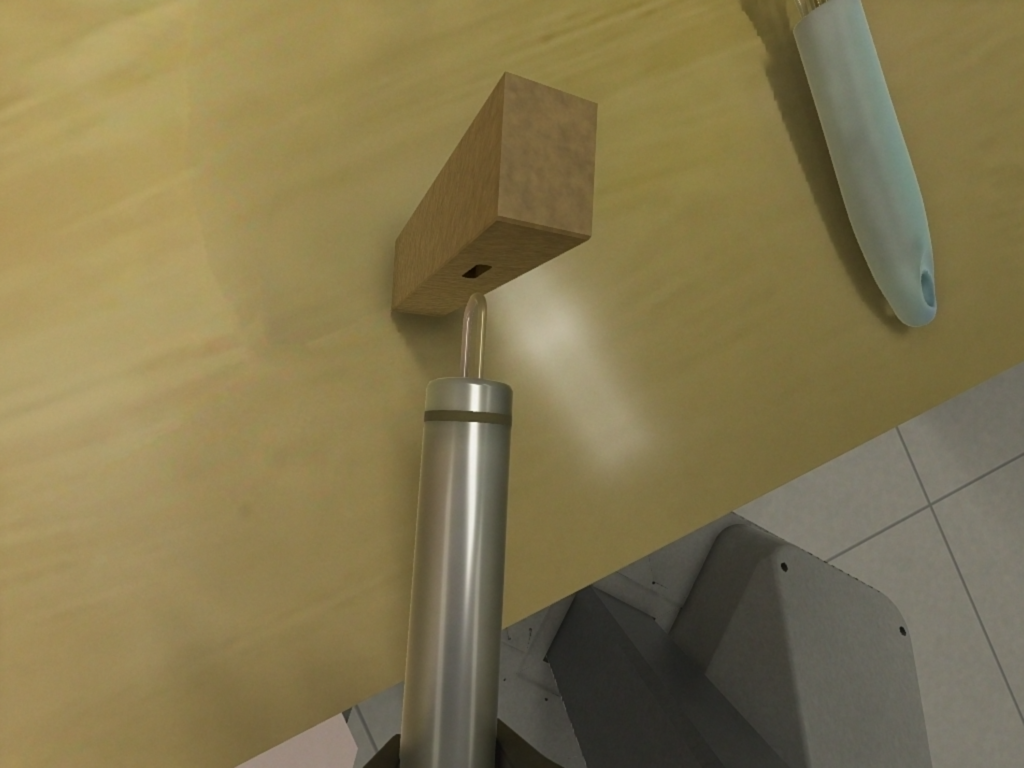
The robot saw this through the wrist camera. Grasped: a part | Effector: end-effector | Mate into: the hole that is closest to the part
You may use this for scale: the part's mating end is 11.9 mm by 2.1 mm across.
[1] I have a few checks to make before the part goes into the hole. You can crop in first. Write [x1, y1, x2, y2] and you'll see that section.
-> [350, 200, 570, 420]
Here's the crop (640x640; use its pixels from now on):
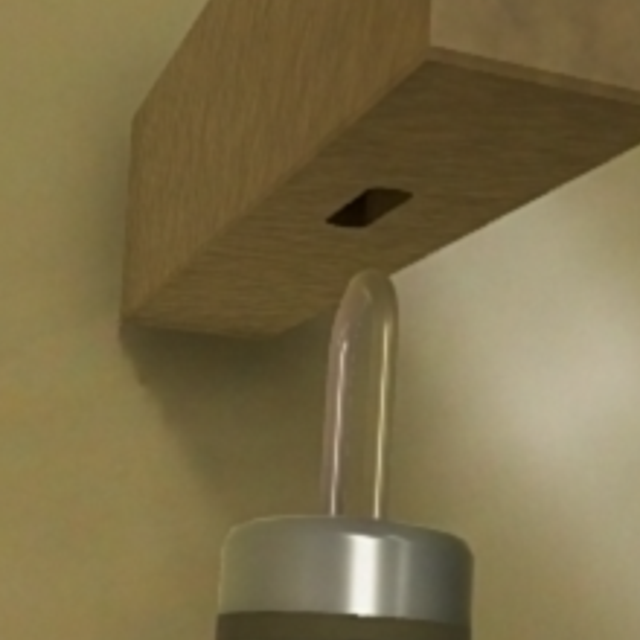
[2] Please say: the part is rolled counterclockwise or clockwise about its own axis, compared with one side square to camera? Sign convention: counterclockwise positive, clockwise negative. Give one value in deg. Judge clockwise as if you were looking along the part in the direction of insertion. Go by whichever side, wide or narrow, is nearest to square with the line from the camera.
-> -20
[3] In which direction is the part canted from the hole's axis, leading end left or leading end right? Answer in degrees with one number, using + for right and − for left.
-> 0
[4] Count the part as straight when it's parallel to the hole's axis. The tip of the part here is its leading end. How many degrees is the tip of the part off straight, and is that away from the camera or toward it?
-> 6°, away from the camera
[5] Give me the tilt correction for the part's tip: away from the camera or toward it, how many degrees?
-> Toward the camera, 6°
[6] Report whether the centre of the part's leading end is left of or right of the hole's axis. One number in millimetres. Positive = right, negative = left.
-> 0.3
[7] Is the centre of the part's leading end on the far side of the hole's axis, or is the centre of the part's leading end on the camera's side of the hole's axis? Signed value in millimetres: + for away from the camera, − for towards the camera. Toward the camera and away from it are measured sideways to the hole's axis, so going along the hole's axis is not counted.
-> -4.4
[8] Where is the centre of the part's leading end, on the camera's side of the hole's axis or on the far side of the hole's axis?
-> Camera's side
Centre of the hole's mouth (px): (367, 208)
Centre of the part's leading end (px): (366, 272)
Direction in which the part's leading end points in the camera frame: [0.05, -0.99, 0.14]
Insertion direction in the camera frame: [0.05, -1.00, 0.04]
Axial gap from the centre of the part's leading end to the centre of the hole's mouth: 6.2 mm
